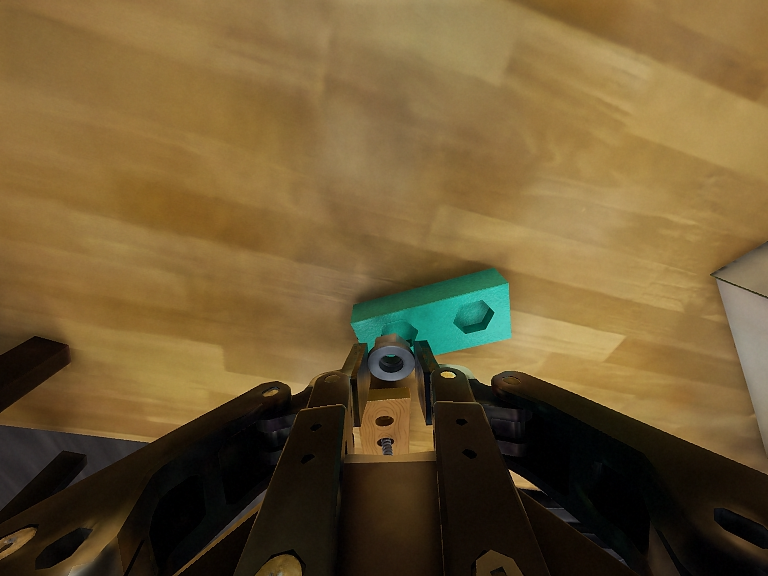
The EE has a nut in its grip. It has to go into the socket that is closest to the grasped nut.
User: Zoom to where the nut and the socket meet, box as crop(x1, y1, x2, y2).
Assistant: crop(340, 270, 440, 370)
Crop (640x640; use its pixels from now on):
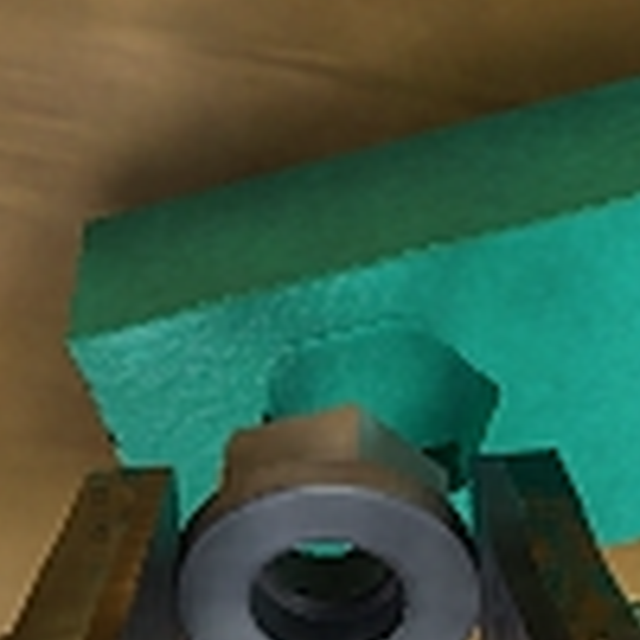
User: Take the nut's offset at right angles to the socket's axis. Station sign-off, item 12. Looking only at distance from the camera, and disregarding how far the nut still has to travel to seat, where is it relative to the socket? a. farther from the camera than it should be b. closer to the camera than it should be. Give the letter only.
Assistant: b
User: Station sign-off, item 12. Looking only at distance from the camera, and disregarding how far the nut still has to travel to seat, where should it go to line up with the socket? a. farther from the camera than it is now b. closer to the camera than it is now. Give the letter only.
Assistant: a
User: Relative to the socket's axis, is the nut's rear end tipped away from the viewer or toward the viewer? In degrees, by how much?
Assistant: Toward, 1°
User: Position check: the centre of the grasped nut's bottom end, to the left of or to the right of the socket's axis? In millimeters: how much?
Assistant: Left, 5.1 mm
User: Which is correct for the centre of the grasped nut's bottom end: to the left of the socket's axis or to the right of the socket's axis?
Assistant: Left
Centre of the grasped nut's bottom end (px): (324, 497)
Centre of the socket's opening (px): (375, 420)
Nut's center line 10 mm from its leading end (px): (326, 585)
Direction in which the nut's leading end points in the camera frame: [0.00, -0.48, 0.88]
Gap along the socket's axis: 17.6 mm
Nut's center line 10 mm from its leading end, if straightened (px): (328, 586)
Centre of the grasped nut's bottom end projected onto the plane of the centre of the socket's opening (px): (316, 365)
